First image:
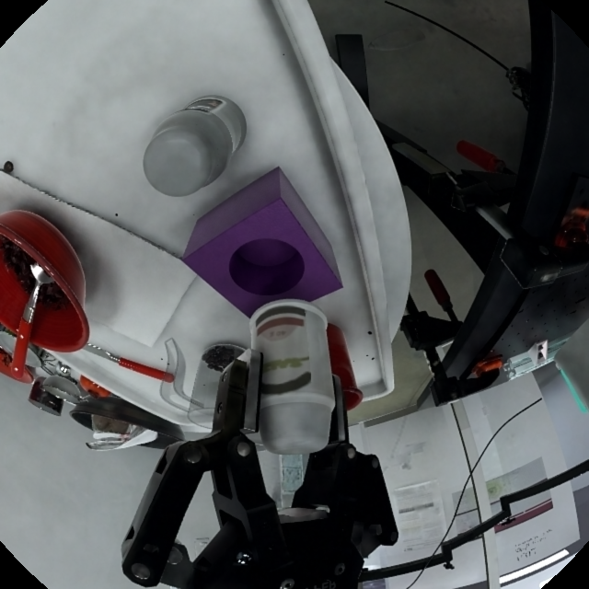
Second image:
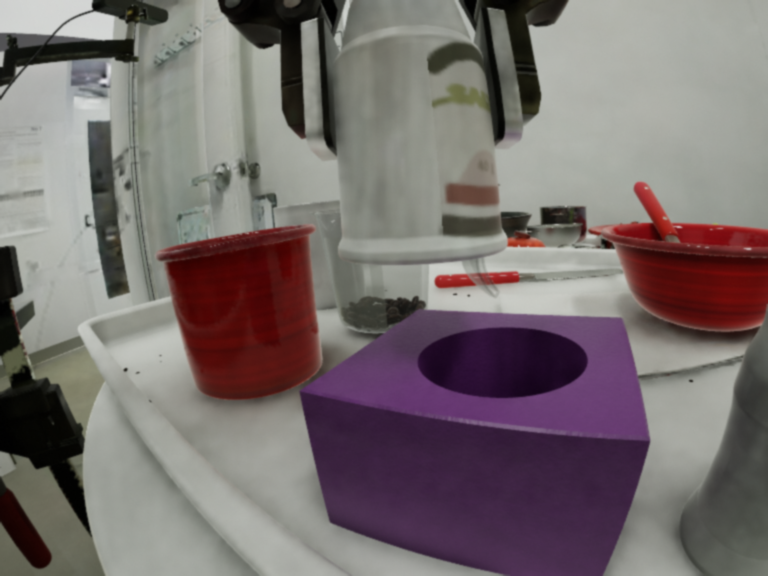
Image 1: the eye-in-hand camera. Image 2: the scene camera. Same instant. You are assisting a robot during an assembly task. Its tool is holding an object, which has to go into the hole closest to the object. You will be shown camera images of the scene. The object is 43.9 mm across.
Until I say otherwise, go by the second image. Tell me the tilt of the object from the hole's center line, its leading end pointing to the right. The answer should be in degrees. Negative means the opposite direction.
-1.0

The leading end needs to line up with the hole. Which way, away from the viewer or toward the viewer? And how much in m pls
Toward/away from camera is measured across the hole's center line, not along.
toward, 0.005 m

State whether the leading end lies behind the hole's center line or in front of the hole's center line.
behind

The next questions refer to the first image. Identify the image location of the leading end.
(288, 323)

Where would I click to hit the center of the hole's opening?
(266, 269)

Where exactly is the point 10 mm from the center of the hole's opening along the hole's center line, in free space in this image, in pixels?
(266, 281)

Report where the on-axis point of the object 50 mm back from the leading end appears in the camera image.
(293, 408)

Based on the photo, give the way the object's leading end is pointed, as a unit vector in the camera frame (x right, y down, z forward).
[-0.06, -0.72, 0.69]

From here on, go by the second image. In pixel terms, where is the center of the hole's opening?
(502, 355)

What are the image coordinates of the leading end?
(423, 251)

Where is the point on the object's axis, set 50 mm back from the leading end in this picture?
(408, 64)

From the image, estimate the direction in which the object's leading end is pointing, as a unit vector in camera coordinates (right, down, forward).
[0.08, 0.97, 0.22]

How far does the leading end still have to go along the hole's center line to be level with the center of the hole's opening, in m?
0.028 m

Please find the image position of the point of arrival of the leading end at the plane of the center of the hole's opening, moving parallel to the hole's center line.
(430, 350)

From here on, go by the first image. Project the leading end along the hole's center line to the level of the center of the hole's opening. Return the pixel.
(286, 288)

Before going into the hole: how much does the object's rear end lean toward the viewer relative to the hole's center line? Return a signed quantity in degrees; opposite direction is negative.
0.8
